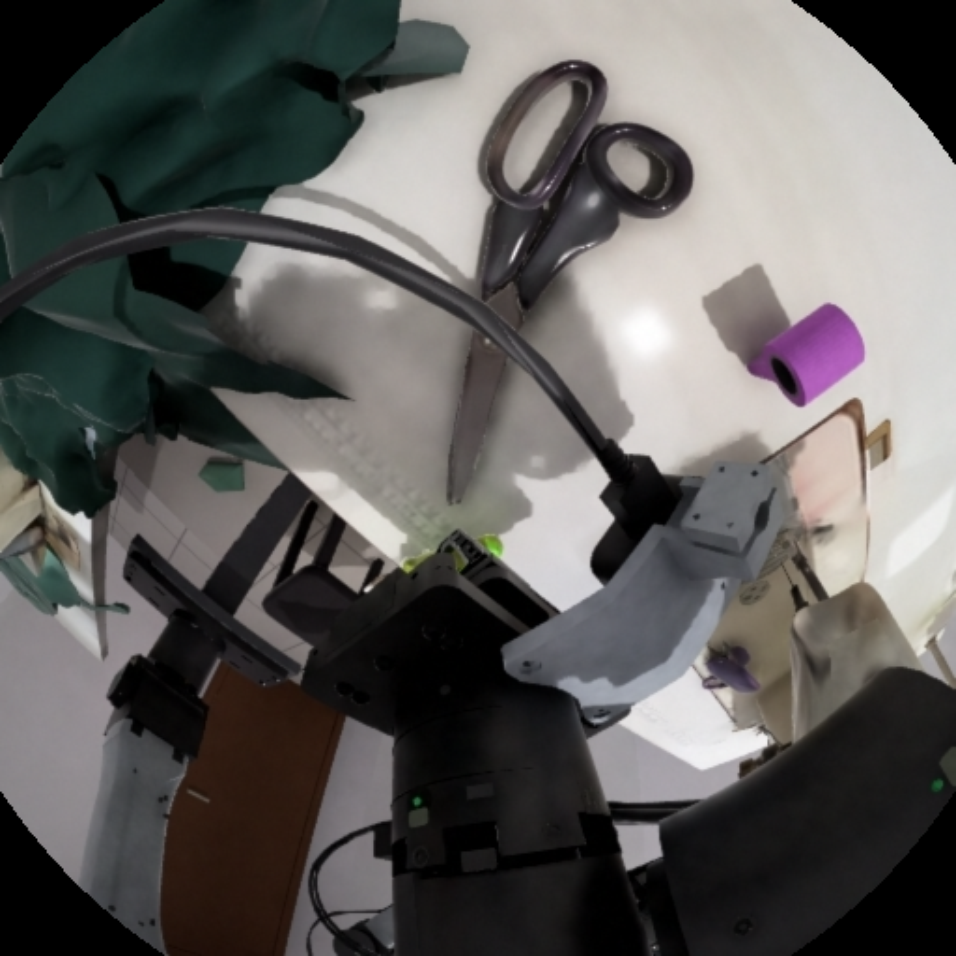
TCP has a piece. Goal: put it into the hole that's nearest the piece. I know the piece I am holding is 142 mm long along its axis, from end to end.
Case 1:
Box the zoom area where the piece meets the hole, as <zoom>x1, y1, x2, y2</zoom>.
<zoom>410, 200, 920, 710</zoom>
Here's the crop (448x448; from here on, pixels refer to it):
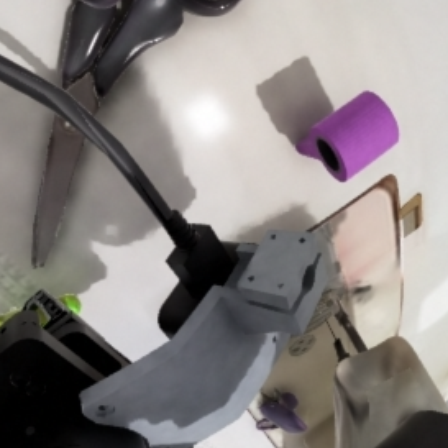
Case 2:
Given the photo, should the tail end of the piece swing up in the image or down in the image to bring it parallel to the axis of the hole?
down
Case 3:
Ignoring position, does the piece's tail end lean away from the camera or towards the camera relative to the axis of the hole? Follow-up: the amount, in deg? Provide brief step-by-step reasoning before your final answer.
Leading end at (77, 303)
20 mm back along its center line: (51, 311)
If it were straight, that would be at (48, 319)
The difference has a component of 5.0 px away from the camera
At about 0.96 px/mm, that's 5.0 / 0.96 = 5.2 mm
Its tail end leans asin(5.2 / 20) = 15° that way, so its leading end points towards the camera
Answer: away, 15°
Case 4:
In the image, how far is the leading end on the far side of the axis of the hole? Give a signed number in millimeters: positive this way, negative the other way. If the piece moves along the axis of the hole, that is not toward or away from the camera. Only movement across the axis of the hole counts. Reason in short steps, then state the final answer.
Leading end at (77, 303), hole at (328, 155)
Gap along the axis ≈ 141.4 mm
Pushed straight in, it lands at (322, 152)
Its miss has a component of 3.3 px away from the camera
Scale that way ≈ 0.73 px/mm
Offset = 3.3 / 0.73 = 4.5 mm
Answer: 4.5
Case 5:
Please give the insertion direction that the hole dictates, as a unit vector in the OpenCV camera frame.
[0.76, -0.50, -0.42]
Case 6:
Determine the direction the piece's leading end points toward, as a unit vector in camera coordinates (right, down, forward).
[0.68, -0.34, -0.65]
